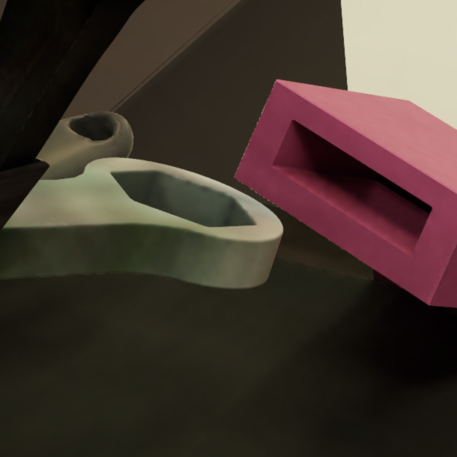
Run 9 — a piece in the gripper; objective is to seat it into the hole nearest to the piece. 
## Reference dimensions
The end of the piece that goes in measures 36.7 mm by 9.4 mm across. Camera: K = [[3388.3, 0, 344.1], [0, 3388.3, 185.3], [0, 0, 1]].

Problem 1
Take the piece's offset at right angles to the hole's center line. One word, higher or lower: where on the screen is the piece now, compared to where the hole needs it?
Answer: lower
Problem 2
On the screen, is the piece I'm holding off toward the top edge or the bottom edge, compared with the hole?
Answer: bottom
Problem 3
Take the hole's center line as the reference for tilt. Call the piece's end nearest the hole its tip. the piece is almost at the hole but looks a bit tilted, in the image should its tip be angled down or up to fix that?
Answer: its tip should be angled down.
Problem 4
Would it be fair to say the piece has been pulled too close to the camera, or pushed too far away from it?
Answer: pushed
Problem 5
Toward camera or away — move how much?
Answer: 2.5 mm toward the camera.
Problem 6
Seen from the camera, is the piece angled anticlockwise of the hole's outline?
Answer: Yes
